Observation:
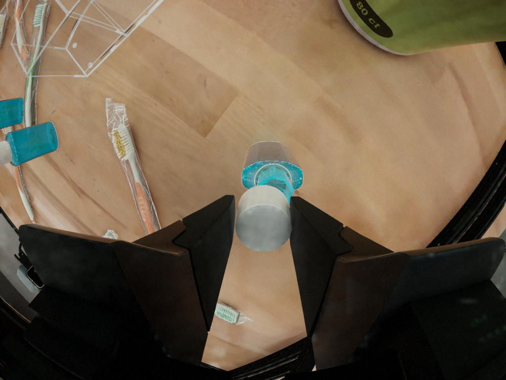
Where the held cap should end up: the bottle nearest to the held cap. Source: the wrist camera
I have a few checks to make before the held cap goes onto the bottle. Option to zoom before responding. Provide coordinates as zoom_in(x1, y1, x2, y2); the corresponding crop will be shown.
zoom_in(200, 140, 320, 260)
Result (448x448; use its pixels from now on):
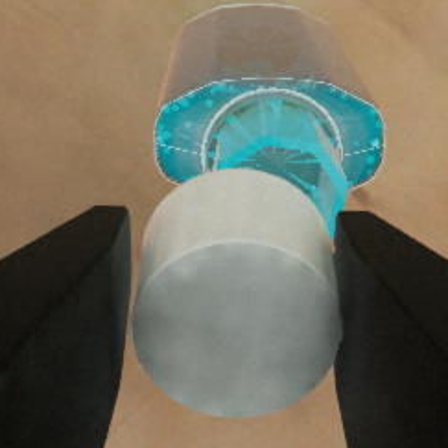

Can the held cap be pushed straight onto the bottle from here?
Not yet. Move the held cap 5.7 mm to the right and 4.1 mm toward the viewer. Then guide it straight on.

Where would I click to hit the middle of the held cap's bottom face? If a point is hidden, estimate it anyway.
(236, 255)

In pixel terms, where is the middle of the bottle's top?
(278, 200)

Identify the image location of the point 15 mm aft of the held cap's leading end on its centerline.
(237, 320)

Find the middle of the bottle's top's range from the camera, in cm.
10.4 cm

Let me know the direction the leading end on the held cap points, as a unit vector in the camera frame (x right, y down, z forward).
[0.04, -0.38, 0.92]

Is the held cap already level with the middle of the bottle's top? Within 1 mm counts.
No

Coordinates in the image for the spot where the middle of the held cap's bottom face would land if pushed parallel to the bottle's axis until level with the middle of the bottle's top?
(236, 232)

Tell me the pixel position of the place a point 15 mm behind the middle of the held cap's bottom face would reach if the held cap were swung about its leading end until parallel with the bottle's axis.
(237, 320)

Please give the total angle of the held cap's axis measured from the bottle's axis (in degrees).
0 deg
